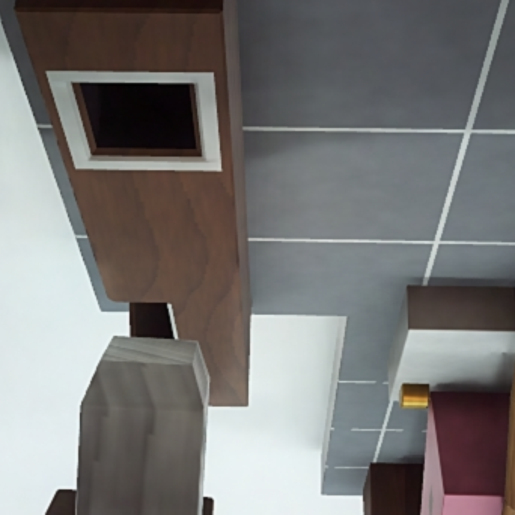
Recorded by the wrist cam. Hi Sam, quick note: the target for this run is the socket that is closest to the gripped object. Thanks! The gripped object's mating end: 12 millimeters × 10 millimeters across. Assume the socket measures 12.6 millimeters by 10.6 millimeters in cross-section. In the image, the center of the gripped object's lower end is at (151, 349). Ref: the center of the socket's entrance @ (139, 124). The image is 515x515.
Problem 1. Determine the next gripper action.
Tilt the gripped object's back end 33.5° closer to the camera, pivoting on its leading end. Turn it 2.8° counterclockwise, as seen from its back end. Shift the gripped object 2.7 mm left and 4.8 mm farther from the camera. Then push it straight in.
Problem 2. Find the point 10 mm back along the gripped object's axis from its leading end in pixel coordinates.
(145, 464)
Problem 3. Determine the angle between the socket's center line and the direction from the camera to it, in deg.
57.8°
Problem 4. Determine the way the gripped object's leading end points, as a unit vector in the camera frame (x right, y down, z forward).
[0.06, -1.00, -0.08]
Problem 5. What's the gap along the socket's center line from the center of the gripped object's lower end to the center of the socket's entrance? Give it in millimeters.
25.4 mm
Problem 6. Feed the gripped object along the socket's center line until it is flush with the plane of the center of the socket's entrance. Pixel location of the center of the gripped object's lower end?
(169, 100)
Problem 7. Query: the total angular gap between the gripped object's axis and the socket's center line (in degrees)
33.6°
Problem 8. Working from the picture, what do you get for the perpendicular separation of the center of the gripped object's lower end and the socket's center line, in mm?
5.5 mm
